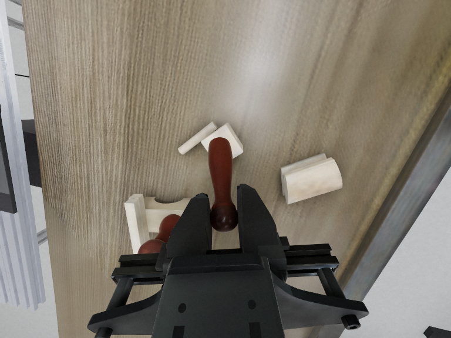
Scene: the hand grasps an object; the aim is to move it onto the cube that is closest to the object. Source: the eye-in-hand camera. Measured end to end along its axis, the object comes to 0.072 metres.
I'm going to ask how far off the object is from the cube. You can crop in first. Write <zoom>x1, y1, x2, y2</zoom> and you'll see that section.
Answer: <zoom>120, 80, 280, 240</zoom>
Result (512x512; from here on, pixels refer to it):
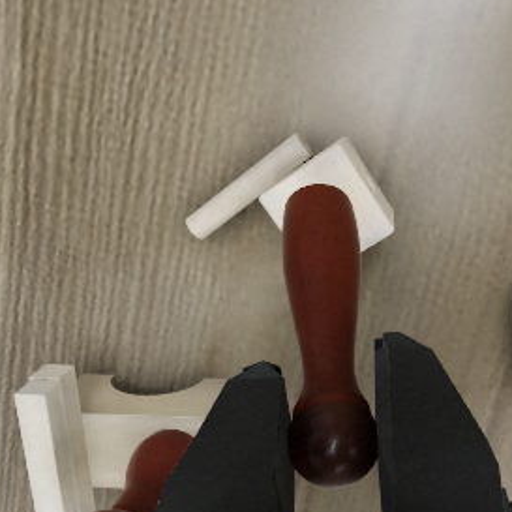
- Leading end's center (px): [318, 207]
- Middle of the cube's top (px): [325, 214]
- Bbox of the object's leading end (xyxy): [284, 181, 352, 230]
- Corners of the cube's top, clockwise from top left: [256, 197], [338, 142], [395, 231], [314, 281]
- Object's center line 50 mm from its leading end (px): [329, 379]
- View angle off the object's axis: 45°
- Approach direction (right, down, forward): [0.09, -0.30, 0.95]
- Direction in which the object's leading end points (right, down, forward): [-0.07, -0.79, 0.61]
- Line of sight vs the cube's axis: 12°
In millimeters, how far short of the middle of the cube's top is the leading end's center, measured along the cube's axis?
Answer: Unclear when looking along the axis: roughly 9 to 28 mm. A look from the side would help.
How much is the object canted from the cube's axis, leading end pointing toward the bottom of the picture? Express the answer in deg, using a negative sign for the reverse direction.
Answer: -34
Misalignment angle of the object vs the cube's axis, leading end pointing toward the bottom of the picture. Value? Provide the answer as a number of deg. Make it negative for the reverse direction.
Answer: -34
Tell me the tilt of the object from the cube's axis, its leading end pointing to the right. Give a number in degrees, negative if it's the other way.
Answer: -8
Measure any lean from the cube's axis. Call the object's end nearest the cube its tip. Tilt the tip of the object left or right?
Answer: Right
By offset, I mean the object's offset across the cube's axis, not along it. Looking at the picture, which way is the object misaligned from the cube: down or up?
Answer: Up
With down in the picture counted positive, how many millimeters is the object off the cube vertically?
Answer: -5.5 mm
